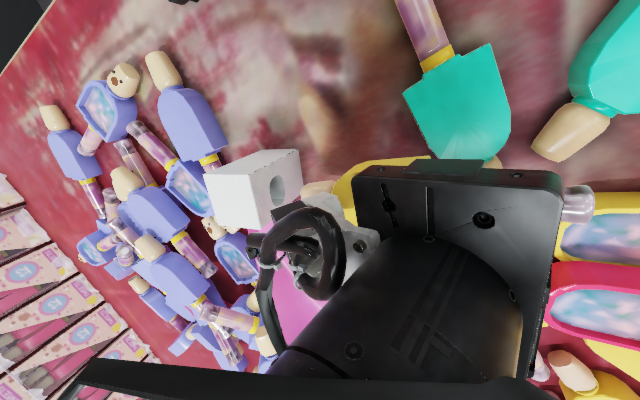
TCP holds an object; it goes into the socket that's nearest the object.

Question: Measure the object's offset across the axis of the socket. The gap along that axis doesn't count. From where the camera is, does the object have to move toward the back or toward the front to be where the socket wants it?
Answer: front
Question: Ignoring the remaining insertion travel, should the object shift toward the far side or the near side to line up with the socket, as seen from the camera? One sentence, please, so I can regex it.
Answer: It should shift toward the near side.
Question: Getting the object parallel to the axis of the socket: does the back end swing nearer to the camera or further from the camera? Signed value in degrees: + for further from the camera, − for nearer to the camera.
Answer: 12.2
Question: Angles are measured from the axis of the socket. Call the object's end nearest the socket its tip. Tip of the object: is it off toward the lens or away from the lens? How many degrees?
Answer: Away from the lens, 12.2°
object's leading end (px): (305, 194)
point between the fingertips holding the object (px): (485, 194)
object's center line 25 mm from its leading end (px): (327, 195)
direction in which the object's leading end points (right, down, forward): [-0.83, -0.04, 0.56]
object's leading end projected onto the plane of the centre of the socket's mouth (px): (286, 194)
